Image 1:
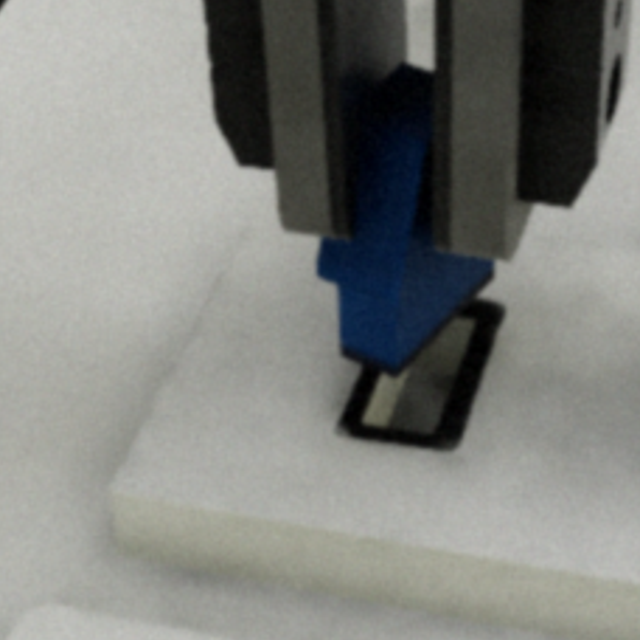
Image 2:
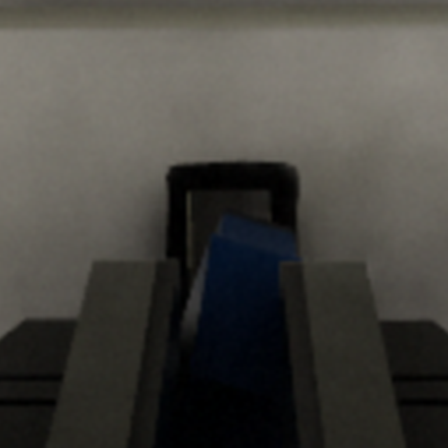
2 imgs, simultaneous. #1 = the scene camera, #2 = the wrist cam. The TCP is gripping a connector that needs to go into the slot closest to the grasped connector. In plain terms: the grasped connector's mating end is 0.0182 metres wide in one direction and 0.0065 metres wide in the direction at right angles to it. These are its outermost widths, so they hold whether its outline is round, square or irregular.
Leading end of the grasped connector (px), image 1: [418, 315]
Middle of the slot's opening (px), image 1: [420, 367]
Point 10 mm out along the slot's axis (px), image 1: [418, 288]
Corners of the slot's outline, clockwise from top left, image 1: [407, 303], [479, 314], [434, 435], [358, 423]
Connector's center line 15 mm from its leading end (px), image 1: [416, 194]
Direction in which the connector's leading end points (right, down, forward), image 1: [0.11, 0.77, 0.63]
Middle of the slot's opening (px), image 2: [229, 290]
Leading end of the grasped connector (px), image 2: [227, 310]
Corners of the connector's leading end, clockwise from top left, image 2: [223, 207], [294, 228], [230, 410], [161, 390]
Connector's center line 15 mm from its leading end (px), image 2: [226, 384]
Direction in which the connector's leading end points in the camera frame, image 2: [-0.04, -0.27, 0.96]
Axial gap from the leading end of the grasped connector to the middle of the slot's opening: 6 mm
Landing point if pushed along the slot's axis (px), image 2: [227, 285]
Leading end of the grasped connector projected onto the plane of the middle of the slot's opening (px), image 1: [419, 364]

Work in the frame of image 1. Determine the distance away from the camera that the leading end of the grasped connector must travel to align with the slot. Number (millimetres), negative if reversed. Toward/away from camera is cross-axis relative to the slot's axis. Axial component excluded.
-1

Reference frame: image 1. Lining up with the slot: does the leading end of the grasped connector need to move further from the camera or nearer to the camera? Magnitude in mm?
1 mm nearer

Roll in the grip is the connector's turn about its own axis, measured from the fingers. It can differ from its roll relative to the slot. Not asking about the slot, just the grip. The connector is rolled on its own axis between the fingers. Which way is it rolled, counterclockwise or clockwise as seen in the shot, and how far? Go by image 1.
Clockwise, 18°

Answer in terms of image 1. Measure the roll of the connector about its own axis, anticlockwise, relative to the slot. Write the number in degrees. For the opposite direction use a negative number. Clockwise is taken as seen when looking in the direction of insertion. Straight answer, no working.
-18

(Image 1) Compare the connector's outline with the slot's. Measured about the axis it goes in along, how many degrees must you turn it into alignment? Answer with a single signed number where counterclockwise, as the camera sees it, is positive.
+18 degrees

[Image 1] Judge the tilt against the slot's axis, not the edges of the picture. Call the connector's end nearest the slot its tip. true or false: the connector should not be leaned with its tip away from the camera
true

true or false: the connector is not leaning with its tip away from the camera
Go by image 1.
false

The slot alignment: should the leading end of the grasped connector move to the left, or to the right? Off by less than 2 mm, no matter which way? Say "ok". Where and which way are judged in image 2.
ok
